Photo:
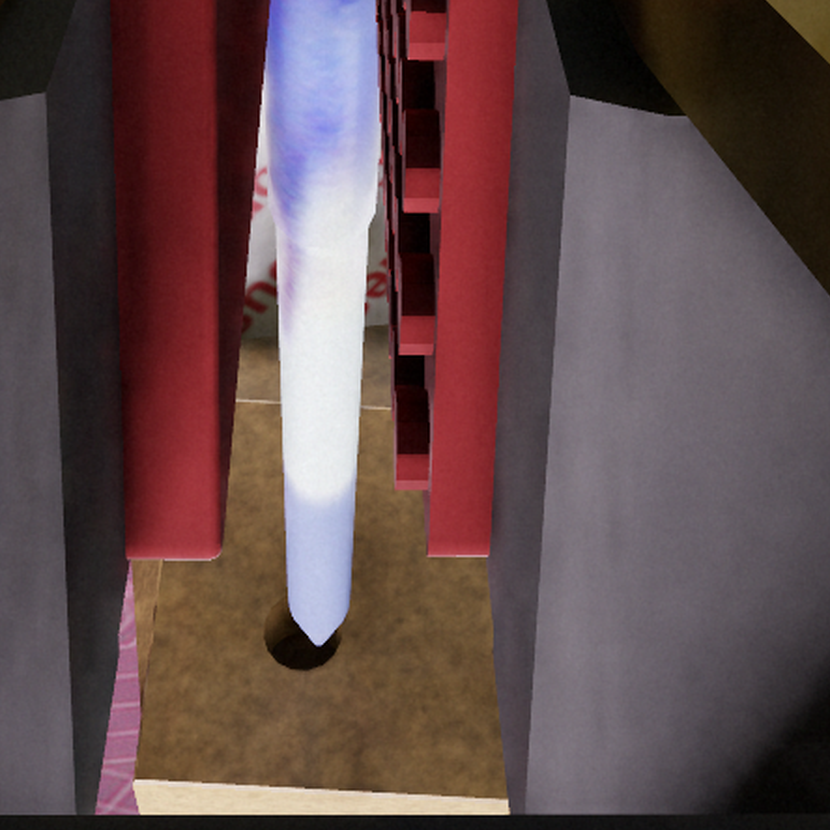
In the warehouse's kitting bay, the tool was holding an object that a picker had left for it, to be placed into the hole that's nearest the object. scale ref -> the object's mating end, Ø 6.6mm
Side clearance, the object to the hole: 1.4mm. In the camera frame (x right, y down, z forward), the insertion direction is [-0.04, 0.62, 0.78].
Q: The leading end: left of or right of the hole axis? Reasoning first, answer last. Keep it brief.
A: Leading end at (319, 638), hole at (302, 631)
Gap along the axis ≈ 2.6 mm
Pushed straight in, it lands at (318, 646)
Its miss has a component of 16.1 px right
Scale that way ≈ 8.34 px/mm
Offset = 16.1 / 8.34 = 1.9 mm
Answer: right
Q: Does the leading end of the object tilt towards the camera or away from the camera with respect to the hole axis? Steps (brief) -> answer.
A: Leading end at (319, 638)
50 mm back along its center line: (320, 488)
If it were straight, that would be at (320, 462)
The difference has a component of 25.4 px towards the camera
At about 9.63 px/mm, that's 25.4 / 9.63 = 2.6 mm
Its tail end leans asin(2.6 / 50) = 3° that way, so its leading end points away from the camera
Answer: away
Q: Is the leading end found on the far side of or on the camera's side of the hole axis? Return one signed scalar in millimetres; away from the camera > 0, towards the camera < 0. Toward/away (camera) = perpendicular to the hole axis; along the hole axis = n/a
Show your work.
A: Leading end at (319, 638), hole at (302, 631)
Gap along the axis ≈ 2.6 mm
Pushed straight in, it lands at (318, 646)
Its miss has a component of 15.7 px towards the camera
Scale that way ≈ 8.32 px/mm
Offset = 15.7 / 8.32 = 1.9 mm
Answer: -1.9
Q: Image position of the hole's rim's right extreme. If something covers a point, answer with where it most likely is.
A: (342, 630)
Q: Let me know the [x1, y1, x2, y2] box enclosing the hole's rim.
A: [263, 592, 342, 670]
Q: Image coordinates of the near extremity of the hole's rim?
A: (302, 671)
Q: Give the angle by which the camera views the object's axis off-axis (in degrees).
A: 16
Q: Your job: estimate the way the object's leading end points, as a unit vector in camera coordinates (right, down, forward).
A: [-0.04, 0.58, 0.81]
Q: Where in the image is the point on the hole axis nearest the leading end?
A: (302, 623)
